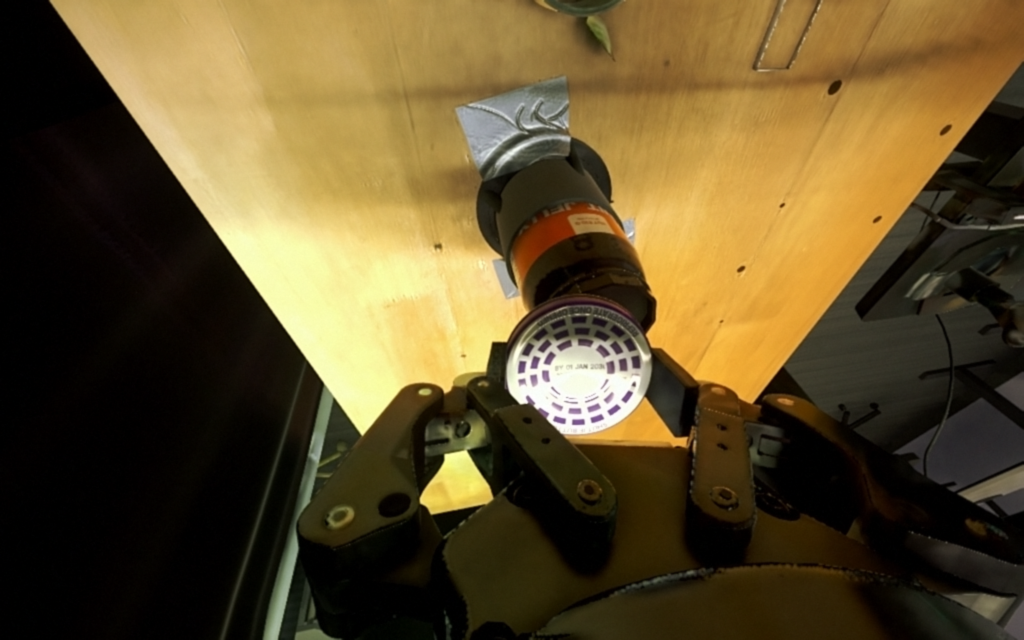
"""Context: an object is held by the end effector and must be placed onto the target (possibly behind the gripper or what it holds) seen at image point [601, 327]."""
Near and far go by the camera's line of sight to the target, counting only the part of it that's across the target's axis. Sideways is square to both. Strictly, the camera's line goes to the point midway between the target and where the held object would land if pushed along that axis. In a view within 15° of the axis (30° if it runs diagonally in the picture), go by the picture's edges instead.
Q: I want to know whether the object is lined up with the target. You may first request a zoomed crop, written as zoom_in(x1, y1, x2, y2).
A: zoom_in(390, 140, 770, 520)
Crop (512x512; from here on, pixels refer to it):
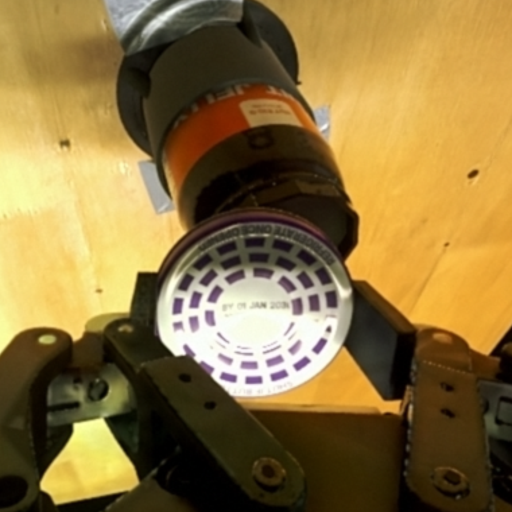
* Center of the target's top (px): (285, 253)
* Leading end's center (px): (249, 302)
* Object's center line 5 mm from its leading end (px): (252, 308)
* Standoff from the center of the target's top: 23.9 mm
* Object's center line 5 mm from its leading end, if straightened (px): (254, 313)
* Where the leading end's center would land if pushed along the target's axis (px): (231, 252)
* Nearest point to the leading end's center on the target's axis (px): (308, 301)
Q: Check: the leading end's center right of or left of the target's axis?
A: Left
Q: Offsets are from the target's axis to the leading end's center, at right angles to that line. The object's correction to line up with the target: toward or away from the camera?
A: Away
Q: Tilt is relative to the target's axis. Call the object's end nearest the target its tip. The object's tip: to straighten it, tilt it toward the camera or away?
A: Toward, by 27°.
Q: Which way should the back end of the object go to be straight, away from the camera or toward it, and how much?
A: Away from the camera, 27 degrees.
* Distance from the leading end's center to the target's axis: 22.4 mm
